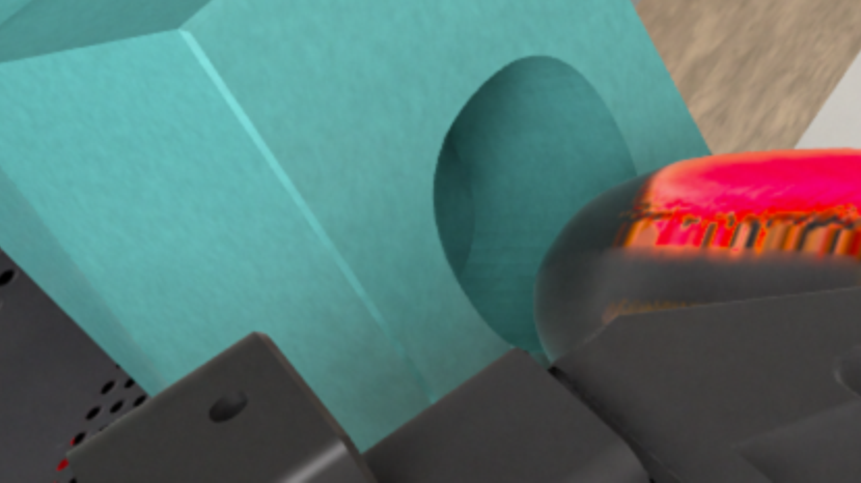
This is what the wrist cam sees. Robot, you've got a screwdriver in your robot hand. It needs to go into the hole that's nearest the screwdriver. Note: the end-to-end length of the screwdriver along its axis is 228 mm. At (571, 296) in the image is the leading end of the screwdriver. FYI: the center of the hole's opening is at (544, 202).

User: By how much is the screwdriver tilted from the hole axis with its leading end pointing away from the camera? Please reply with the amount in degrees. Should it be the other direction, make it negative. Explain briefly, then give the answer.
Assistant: If it were straight, the screwdriver would be seen about 47° from end-on
It's seen about 54° from end-on
Its back end leans 54 - 47 = 7° away from the camera, so its leading end points towards the camera
=> -7
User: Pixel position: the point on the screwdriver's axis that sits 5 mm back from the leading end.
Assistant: (608, 299)
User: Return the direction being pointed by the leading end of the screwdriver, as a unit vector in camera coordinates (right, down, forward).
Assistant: [-0.83, 0.01, 0.55]
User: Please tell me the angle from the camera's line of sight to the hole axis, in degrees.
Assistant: 46
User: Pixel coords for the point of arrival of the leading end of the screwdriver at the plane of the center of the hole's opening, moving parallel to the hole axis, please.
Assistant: (542, 296)
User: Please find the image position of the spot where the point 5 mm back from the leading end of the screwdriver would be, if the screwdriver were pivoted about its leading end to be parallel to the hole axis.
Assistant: (605, 296)
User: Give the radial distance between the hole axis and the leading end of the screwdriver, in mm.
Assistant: 10.7
